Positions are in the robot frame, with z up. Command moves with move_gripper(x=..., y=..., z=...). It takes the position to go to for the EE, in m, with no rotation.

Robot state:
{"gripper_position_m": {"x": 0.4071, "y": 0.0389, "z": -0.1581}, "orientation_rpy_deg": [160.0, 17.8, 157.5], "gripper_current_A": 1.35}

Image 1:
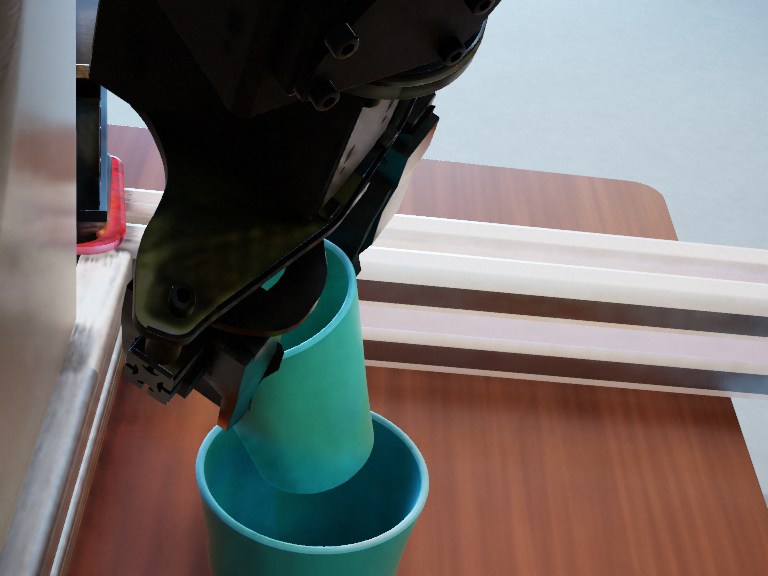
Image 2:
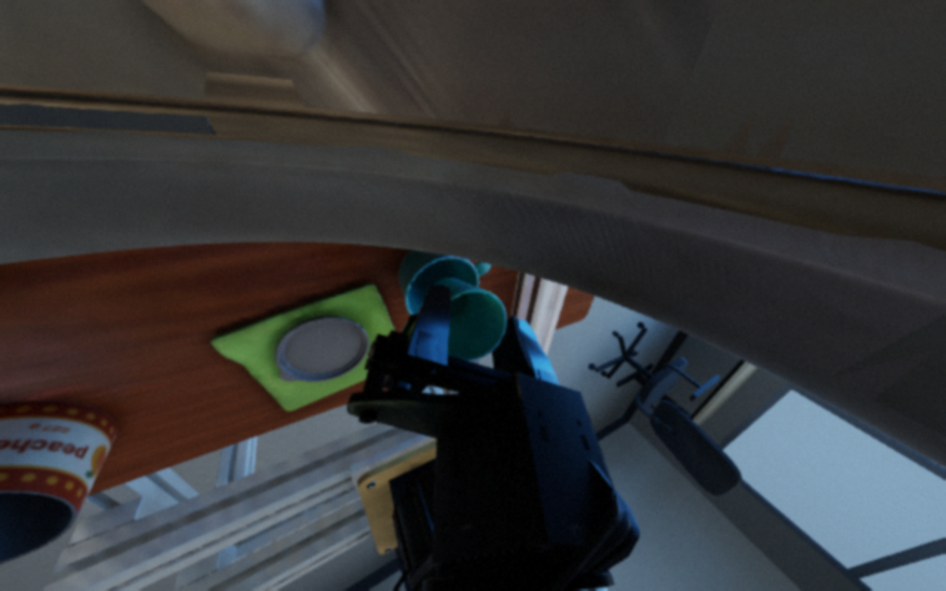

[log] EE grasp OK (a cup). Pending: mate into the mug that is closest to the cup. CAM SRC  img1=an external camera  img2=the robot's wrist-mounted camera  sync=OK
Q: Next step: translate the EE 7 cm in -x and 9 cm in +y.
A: move_gripper(x=0.3371, y=0.1289, z=-0.1581)
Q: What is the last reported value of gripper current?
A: 1.35 A
